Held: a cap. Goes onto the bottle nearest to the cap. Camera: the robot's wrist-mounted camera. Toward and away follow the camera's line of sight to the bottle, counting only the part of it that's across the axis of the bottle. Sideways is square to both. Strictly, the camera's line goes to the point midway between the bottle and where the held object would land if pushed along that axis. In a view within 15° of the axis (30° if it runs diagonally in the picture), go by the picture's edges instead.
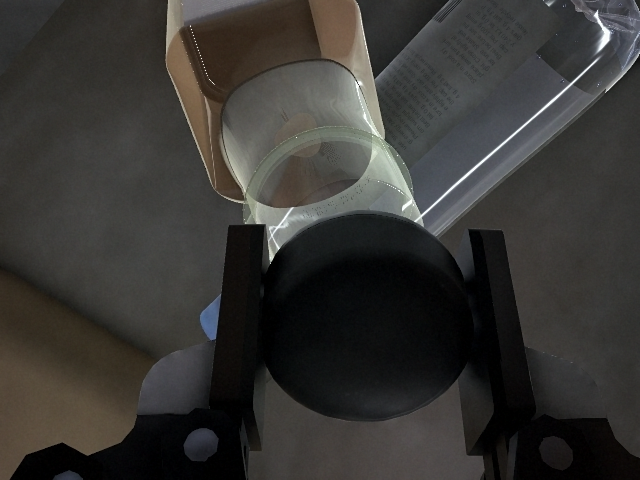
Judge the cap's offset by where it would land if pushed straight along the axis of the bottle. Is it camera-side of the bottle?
No.
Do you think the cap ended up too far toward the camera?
No
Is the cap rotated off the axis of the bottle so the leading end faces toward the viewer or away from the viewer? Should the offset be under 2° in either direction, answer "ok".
away
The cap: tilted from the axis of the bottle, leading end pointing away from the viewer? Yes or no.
yes
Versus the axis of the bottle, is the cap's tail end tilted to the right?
no
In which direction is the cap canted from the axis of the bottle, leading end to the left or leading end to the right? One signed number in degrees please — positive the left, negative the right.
-9
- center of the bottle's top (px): (352, 249)
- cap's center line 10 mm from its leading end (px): (364, 327)
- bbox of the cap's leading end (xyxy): [262, 208, 461, 376]
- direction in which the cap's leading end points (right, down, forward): [0.00, -0.46, 0.89]
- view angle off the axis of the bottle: 34°
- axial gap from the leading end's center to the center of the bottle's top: 5.3 mm
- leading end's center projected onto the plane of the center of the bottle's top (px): (355, 283)
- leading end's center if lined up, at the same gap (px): (358, 263)
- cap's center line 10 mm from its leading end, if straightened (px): (375, 329)
